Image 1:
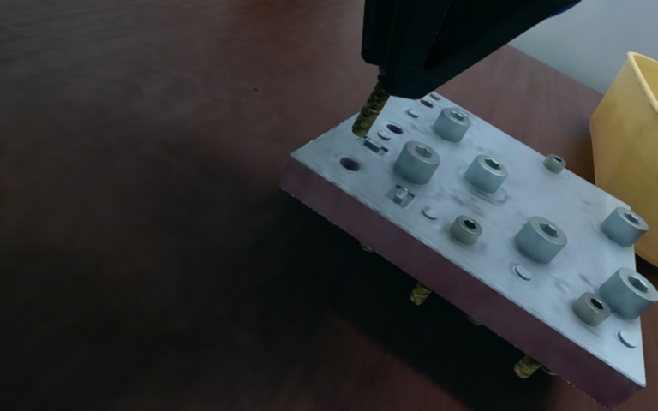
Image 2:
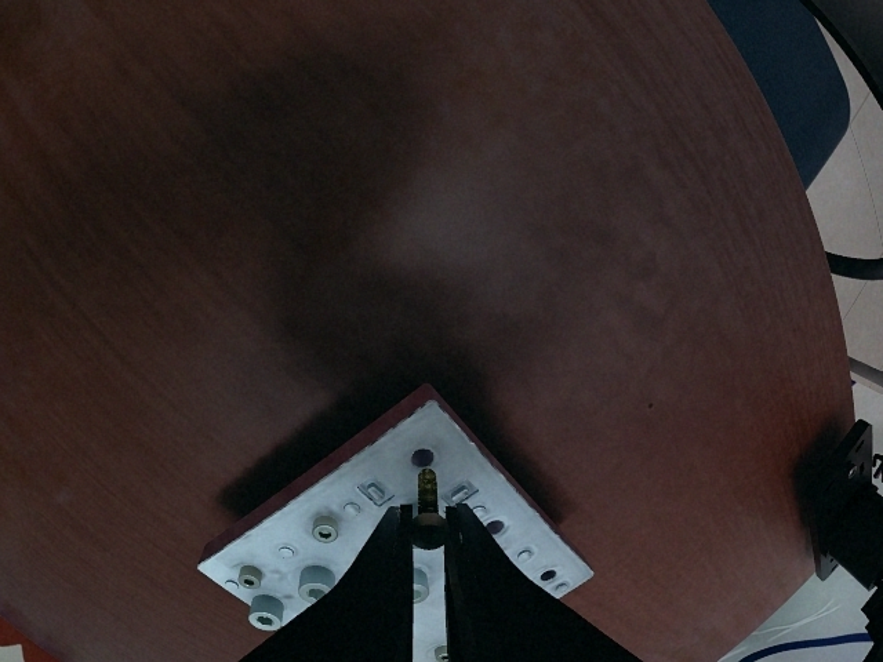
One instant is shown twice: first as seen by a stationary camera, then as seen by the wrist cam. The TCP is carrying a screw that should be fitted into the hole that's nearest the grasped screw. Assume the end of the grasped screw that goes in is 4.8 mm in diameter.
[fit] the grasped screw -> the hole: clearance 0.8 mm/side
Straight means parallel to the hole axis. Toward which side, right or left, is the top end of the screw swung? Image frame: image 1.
right
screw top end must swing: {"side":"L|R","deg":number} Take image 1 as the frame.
{"side":"L","deg":4}
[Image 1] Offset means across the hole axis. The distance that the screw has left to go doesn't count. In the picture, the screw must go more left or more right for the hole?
More right
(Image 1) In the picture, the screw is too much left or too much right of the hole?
Too much left
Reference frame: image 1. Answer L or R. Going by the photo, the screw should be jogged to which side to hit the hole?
R
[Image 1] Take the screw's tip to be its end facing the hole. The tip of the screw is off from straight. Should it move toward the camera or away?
toward
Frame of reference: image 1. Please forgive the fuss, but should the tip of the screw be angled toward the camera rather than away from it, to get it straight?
Yes
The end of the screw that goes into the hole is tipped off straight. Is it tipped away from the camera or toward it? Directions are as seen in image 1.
away
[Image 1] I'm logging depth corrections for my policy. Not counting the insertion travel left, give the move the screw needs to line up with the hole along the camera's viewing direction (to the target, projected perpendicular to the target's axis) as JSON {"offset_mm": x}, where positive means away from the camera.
{"offset_mm": 1.8}
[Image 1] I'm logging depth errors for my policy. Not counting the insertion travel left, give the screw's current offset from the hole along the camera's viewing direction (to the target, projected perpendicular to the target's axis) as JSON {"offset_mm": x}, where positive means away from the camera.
{"offset_mm": -1.8}
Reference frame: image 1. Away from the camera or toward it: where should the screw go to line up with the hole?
Away from it
